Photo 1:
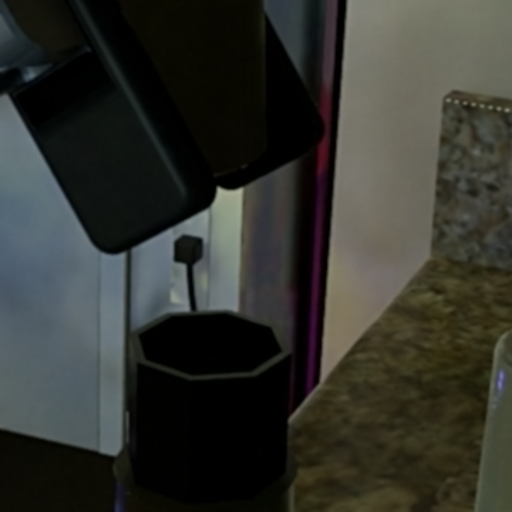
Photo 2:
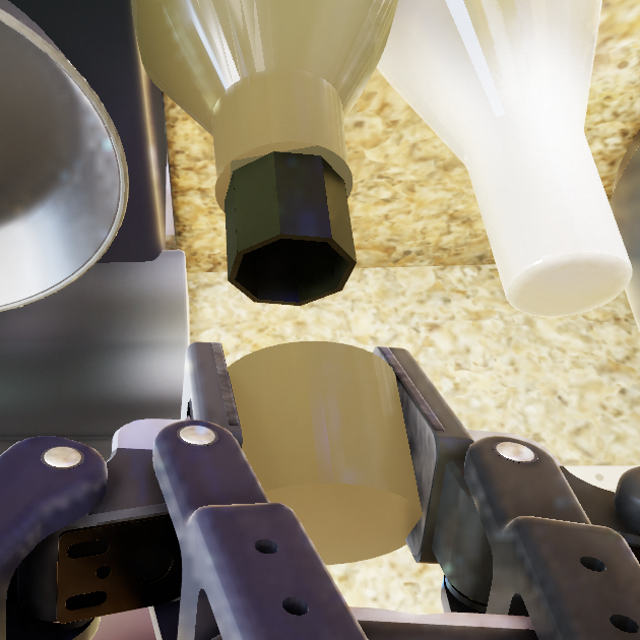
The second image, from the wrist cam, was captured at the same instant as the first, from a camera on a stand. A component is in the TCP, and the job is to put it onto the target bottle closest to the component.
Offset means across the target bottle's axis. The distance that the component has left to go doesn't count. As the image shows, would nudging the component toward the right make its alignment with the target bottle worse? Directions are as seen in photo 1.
No
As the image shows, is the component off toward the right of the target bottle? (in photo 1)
No
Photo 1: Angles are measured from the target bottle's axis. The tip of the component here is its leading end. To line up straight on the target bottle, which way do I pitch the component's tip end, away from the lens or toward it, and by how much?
Away from the lens, 2°
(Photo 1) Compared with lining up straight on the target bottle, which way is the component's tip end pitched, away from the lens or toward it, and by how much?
Toward the lens, 2°
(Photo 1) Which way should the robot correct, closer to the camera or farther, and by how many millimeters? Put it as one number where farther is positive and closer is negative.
-3.0 mm
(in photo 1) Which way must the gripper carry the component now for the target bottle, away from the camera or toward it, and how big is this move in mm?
Toward the camera, 3.0 mm.
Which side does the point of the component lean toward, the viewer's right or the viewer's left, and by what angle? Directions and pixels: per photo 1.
The viewer's right, 3°
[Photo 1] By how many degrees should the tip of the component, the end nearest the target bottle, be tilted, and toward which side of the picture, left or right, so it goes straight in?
3° to the left
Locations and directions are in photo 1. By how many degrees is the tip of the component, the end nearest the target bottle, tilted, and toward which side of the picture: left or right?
3° to the right
